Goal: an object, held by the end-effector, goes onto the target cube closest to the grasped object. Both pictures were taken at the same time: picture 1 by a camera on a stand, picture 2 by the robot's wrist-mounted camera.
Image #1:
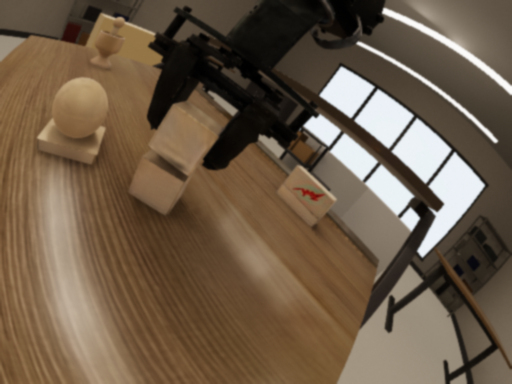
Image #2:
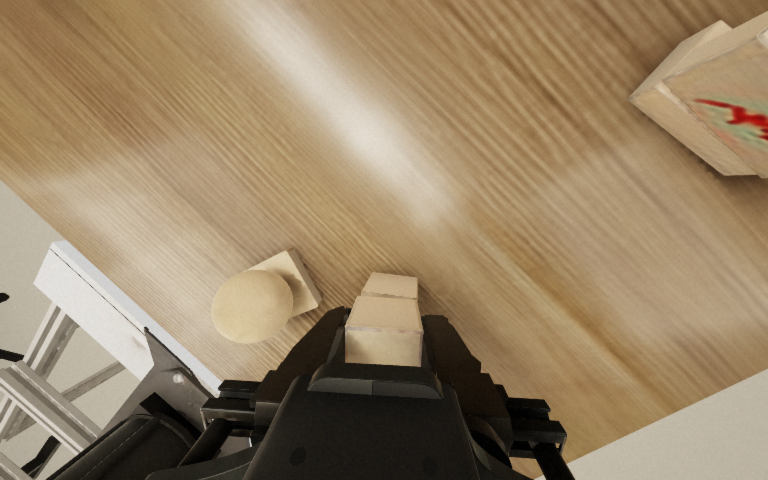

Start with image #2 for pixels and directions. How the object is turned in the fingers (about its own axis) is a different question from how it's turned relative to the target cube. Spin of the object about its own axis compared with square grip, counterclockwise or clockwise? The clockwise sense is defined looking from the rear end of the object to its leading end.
clockwise

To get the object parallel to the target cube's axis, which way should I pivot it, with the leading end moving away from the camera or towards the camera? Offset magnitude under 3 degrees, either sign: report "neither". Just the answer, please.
towards

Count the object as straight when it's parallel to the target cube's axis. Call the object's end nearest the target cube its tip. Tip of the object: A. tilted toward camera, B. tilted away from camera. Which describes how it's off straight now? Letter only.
B

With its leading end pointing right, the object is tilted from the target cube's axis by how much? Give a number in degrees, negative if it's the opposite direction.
-5

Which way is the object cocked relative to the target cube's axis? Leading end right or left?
left

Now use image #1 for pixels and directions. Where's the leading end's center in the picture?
(175, 154)

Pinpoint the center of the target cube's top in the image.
(171, 160)

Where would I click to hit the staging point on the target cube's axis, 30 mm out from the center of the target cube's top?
(193, 119)

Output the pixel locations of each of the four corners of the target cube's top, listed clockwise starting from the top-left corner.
(141, 155), (161, 142), (198, 164), (184, 182)

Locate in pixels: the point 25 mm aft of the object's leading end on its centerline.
(197, 121)

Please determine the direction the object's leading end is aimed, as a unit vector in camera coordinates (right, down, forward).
[-0.63, 0.71, 0.31]

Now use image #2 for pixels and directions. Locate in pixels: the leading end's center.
(385, 325)

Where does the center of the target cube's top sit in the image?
(386, 318)

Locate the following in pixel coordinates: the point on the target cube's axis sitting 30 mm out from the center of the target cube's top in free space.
(376, 358)

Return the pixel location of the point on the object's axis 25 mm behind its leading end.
(383, 357)

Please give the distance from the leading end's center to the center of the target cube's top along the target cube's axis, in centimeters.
0.5 cm

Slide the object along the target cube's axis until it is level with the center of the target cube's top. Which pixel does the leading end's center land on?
(387, 319)

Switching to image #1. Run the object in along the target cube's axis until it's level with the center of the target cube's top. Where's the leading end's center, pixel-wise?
(171, 161)
